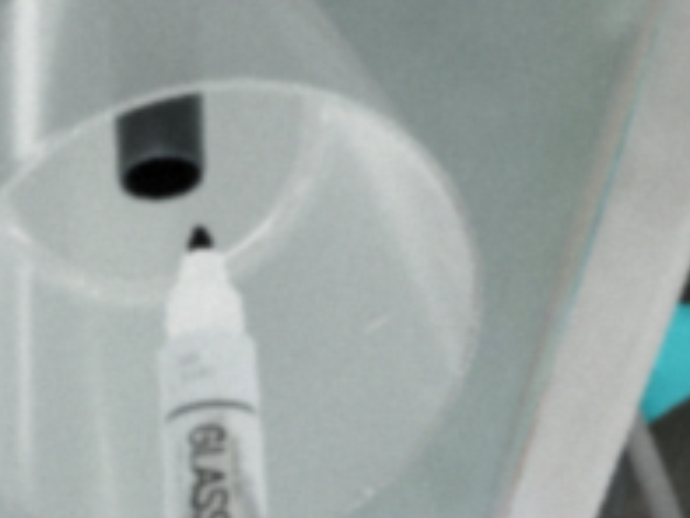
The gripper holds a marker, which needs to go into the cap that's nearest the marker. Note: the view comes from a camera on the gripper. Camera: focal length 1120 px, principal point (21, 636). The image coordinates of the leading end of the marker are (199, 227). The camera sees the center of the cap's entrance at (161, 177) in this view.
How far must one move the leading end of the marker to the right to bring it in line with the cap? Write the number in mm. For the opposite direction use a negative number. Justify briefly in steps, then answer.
Leading end at (199, 227), cap at (161, 177)
Gap along the axis ≈ 11.4 mm
Pushed straight in, it lands at (196, 166)
Its miss has a component of 35.3 px to the right
Scale that way ≈ 5.79 px/mm
Offset = 35.3 / 5.79 = 6.1 mm
Answer: -6.1

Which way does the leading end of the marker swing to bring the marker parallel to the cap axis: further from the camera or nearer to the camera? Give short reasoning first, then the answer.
If it were straight, the marker would be seen about 62° from end-on
It's seen about 55° from end-on
Its tail end leans 62 - 55 = 7° nearer to the camera, so its leading end points further from the camera
Answer: nearer

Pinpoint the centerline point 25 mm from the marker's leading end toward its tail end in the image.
(206, 356)

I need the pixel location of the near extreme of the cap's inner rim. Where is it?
(159, 156)

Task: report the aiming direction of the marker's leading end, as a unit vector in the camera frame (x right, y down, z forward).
[-0.01, -0.96, 0.27]

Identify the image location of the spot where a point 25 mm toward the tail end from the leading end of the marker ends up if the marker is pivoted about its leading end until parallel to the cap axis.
(206, 365)
